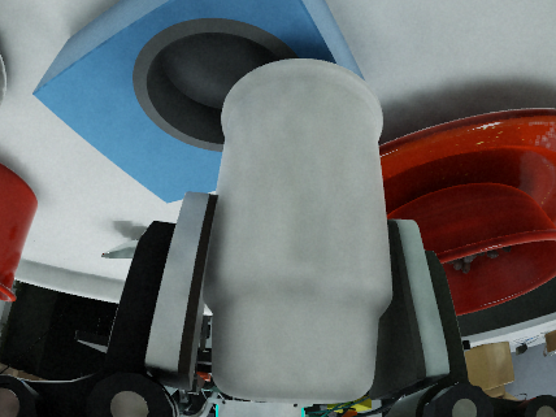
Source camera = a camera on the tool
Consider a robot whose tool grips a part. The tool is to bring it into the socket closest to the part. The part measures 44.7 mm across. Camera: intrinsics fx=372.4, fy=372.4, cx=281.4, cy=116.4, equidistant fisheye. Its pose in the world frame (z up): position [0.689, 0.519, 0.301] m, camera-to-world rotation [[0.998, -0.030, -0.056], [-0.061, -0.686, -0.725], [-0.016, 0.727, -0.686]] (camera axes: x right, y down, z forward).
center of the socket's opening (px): (220, 96)
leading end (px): (302, 122)
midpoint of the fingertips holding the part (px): (298, 226)
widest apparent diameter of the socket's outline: 151 px
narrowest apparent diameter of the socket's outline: 110 px
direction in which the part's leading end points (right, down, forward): [0.06, -0.69, 0.72]
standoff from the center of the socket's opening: 10.4 mm
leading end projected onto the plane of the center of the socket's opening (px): (301, 96)
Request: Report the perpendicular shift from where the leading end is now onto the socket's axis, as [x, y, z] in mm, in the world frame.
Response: [-24.5, 1.4, 0.0]
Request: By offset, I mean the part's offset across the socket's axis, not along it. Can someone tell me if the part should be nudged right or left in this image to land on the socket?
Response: It should be nudged left.
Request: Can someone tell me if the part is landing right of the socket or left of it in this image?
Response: It's landing right of it.
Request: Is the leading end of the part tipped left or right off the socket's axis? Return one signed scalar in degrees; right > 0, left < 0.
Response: +3
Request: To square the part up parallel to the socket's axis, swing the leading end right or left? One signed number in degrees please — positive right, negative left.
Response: -3
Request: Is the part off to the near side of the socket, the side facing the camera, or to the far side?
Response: near
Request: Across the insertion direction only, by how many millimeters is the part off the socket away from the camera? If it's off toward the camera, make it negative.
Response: -2.6 mm
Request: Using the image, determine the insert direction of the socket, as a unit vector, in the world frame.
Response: [0.00, 0.00, -1.00]
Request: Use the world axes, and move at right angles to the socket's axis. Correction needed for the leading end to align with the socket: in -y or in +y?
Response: +y
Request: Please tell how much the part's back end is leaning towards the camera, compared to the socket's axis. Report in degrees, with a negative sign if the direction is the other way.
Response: +3
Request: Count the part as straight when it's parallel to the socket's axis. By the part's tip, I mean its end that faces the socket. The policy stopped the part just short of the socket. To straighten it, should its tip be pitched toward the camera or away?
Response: Its tip should be pitched toward the camera.
